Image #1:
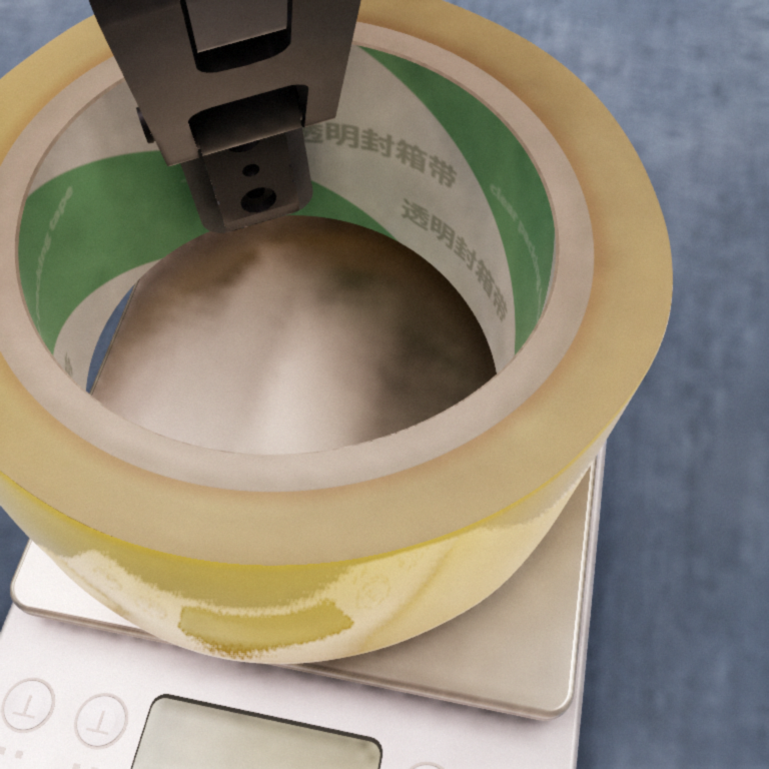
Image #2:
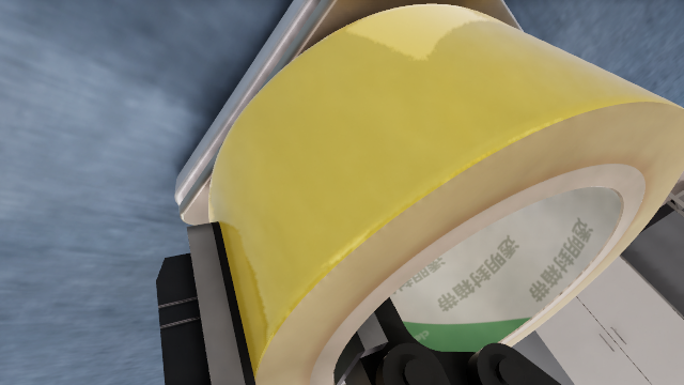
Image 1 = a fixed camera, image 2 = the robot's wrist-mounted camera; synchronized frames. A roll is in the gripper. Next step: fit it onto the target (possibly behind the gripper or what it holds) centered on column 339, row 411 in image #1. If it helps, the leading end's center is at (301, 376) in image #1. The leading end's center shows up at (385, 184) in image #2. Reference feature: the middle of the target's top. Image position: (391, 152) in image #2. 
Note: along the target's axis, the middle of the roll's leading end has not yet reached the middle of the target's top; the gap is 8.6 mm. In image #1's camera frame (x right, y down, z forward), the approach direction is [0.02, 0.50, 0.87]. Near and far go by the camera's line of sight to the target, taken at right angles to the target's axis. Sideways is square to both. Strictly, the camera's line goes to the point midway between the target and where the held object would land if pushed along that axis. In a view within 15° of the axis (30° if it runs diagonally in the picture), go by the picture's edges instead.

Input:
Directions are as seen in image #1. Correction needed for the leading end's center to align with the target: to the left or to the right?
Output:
right

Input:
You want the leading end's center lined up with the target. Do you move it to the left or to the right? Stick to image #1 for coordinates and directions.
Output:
right

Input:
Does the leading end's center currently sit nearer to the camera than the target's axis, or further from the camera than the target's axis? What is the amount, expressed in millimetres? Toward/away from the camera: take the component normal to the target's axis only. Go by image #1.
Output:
4 mm further

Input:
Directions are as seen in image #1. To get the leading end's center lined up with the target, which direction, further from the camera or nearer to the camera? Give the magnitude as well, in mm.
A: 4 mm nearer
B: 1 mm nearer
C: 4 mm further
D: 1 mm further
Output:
A
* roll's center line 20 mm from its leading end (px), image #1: (300, 317)
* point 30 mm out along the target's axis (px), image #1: (328, 326)
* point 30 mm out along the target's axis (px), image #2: (439, 221)
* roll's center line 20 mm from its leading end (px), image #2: (419, 228)
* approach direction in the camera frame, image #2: [-0.36, -0.71, 0.61]
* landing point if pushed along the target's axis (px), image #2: (374, 167)
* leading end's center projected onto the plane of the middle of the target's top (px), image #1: (305, 398)

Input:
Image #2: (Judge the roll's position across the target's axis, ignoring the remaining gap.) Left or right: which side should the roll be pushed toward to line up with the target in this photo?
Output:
right

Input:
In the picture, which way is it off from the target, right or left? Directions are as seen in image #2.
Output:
left
